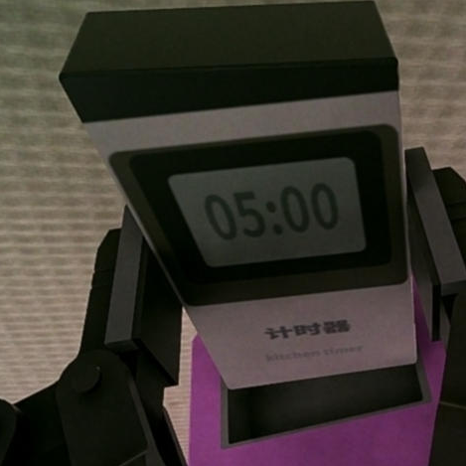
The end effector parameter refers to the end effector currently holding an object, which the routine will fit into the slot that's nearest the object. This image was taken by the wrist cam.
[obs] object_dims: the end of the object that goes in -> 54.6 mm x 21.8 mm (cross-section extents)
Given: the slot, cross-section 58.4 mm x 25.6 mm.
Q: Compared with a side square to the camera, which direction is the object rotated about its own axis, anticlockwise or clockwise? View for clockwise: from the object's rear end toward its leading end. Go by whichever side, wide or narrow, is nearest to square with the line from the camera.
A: Clockwise
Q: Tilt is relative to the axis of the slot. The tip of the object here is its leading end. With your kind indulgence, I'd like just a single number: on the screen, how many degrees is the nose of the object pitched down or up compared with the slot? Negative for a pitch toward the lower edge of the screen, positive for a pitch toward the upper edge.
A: -6.0°
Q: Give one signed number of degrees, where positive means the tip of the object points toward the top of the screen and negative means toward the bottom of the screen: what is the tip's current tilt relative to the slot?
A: -6.0
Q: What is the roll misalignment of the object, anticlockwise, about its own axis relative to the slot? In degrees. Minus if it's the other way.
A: -0.1
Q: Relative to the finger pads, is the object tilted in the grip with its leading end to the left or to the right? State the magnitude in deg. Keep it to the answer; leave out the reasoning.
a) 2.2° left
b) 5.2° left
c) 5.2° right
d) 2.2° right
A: a
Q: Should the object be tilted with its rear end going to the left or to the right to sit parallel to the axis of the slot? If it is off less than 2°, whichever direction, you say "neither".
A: Left
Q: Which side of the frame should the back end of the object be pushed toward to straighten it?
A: Left
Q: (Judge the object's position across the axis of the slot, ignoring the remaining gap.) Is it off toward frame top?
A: Yes
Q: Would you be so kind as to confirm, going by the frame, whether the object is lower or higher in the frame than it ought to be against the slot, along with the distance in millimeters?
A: Higher, 7.7 mm
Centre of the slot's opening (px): (317, 380)
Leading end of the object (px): (318, 344)
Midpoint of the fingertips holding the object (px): (282, 209)
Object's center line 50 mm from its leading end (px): (294, 229)
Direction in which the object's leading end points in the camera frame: [0.13, 0.70, 0.70]
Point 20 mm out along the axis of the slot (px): (295, 352)
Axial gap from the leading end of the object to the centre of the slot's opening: 7.8 mm
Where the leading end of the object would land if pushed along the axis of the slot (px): (326, 354)
